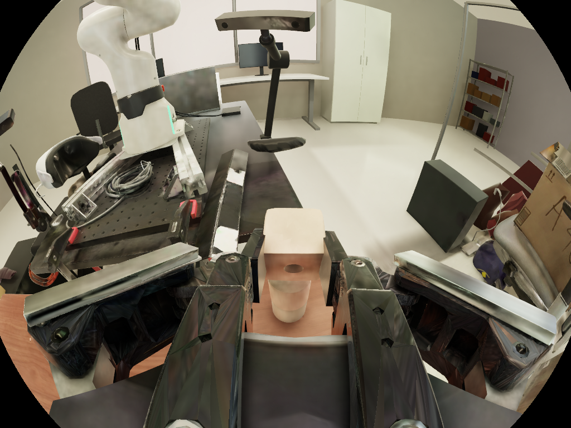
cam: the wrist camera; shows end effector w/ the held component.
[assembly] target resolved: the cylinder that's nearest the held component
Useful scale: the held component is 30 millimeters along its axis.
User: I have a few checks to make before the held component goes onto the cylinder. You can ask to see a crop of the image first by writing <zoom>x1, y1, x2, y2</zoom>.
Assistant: <zoom>220, 170, 360, 310</zoom>
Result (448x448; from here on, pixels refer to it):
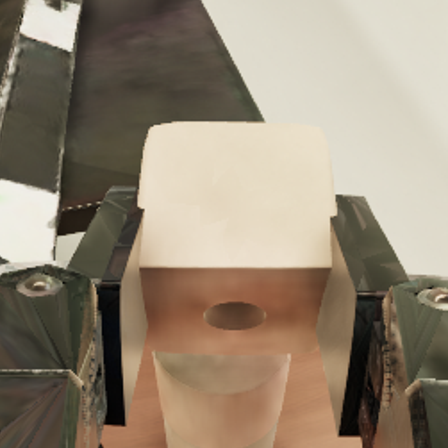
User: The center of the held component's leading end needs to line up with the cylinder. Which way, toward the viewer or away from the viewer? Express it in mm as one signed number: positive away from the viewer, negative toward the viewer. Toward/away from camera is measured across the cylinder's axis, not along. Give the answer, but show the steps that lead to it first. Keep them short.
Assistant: Bottom at [233, 287], cylinder at [222, 330]
Gap along the axis ≈ 14.4 mm
Pushed straight on, it lands at [232, 329]
Its miss has a component of 1.1 px away from the viewer
Scale that way ≈ 4.11 px/mm
Offset = 1.1 / 4.11 = 0.3 mm
Answer: -0.3
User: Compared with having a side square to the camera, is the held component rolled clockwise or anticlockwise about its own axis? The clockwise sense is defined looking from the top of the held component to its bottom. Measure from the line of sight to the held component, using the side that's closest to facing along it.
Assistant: anticlockwise
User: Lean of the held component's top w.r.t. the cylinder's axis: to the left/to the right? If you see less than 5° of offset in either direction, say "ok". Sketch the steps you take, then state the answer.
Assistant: Bottom at [233, 287]
20 mm back along its center line: [236, 226]
If it were straight, that would be at [235, 213]
The difference has a component of 1.0 px to the right
At about 6.17 px/mm, that's 1.0 / 6.17 = 0.2 mm
Its top leans asin(0.2 / 20) = 1° that way, so its bottom points to the left
Answer: ok
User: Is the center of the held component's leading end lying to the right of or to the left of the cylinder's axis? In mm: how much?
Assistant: right, 2.0 mm
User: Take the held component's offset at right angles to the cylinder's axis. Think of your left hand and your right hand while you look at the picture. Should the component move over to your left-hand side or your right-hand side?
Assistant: It should move over to the left-hand side.
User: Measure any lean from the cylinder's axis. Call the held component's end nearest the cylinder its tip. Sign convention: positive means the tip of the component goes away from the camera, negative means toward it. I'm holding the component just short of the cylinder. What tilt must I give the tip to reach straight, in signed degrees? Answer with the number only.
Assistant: -7
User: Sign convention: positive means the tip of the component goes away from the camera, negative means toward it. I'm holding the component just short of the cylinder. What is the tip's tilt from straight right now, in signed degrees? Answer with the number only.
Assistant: 7
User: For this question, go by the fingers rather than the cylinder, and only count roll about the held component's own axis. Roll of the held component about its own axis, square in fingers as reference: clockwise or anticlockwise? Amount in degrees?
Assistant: anticlockwise, 1°
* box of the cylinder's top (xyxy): [149, 274, 294, 394]
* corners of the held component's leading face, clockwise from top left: [158, 224], [309, 226], [317, 355], [147, 353]
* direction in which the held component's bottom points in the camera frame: [0.01, 0.67, 0.75]
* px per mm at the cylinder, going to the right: 5.0
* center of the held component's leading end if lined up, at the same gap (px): [222, 288]
